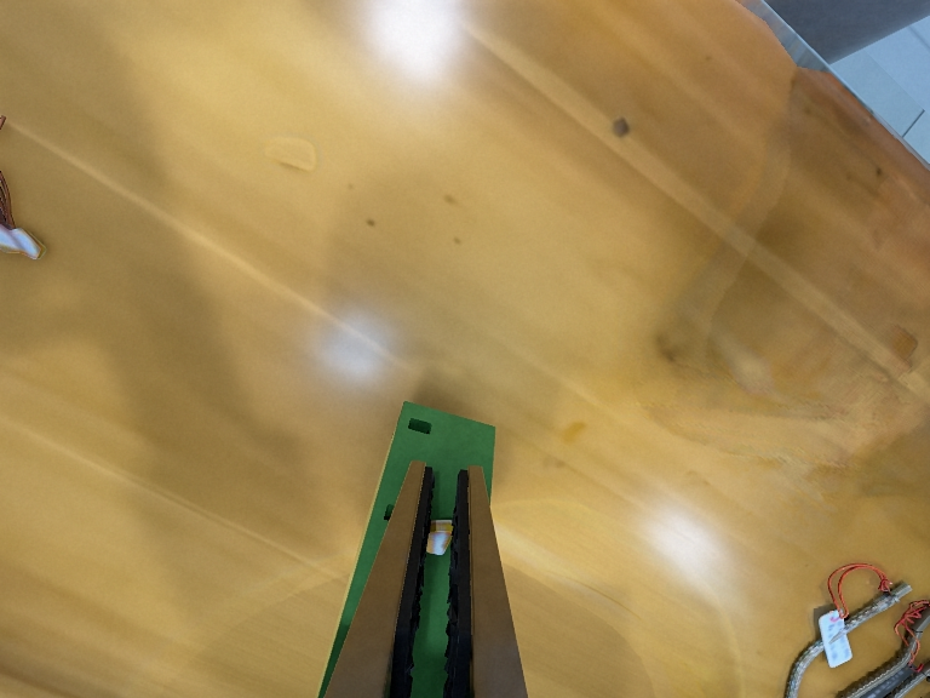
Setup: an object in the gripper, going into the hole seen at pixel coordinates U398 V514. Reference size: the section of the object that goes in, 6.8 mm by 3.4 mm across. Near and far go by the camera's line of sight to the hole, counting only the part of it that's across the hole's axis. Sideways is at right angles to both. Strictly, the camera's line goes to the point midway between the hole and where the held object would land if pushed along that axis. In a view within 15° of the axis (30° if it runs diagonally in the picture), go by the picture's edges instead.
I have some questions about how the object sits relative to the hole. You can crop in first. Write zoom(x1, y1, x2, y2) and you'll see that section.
zoom(330, 450, 520, 640)
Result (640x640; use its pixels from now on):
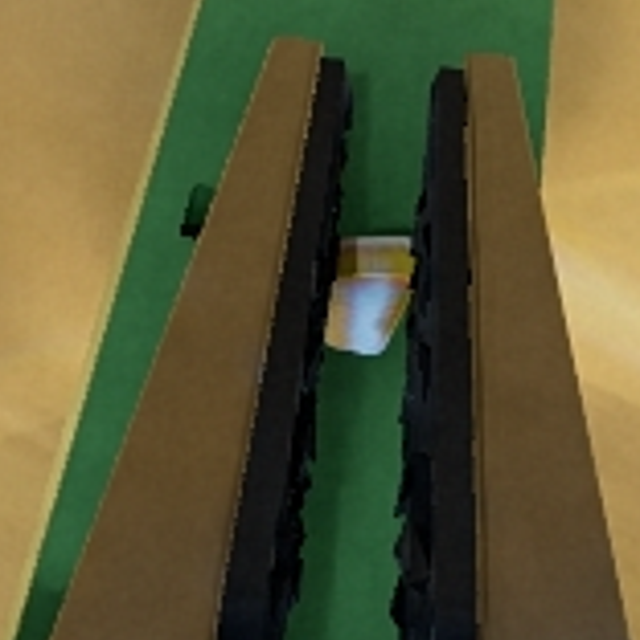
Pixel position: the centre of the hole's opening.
[231, 219]
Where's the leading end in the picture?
[354, 339]
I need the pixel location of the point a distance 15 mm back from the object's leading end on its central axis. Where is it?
[380, 253]
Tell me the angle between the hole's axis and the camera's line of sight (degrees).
23.6°
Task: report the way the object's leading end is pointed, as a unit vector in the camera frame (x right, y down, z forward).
[-0.19, 0.77, 0.61]
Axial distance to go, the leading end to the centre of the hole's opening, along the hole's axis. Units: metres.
0.0023 m
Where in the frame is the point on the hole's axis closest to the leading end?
[235, 209]
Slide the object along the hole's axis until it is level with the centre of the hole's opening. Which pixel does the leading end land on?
[347, 348]
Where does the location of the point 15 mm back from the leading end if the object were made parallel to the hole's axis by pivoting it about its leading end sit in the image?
[399, 277]
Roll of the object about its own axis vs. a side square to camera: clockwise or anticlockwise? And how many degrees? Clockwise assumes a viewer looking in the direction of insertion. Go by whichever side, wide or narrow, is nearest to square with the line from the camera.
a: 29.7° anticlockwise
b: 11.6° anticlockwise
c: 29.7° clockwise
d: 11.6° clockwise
b
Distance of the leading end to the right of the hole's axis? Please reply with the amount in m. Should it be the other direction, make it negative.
0.0149
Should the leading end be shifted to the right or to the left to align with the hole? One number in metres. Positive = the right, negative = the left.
-0.0149
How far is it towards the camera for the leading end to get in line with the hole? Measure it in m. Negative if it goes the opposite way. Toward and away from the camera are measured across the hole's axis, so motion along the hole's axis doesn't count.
-0.0040
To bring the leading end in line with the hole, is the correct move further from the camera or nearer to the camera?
Further
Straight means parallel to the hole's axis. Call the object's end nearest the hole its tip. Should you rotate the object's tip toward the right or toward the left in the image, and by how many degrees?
Toward the left, 8.5°
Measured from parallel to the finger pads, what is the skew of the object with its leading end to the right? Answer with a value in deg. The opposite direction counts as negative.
-5.7
